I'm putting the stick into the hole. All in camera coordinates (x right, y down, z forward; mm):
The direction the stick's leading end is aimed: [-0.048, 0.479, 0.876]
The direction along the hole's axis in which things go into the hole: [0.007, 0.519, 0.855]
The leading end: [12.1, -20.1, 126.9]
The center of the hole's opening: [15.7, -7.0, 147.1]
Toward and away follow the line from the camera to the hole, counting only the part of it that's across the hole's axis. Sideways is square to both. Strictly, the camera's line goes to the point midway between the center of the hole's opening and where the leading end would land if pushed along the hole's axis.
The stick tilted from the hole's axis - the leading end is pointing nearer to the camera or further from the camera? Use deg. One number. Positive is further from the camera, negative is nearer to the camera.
2
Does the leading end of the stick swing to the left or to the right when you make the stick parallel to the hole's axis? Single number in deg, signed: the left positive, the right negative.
-4
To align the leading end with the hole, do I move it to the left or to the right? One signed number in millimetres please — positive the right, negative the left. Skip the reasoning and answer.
3.5
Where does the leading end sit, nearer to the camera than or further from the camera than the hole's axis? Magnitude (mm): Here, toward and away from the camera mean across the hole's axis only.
further, 0.2 mm
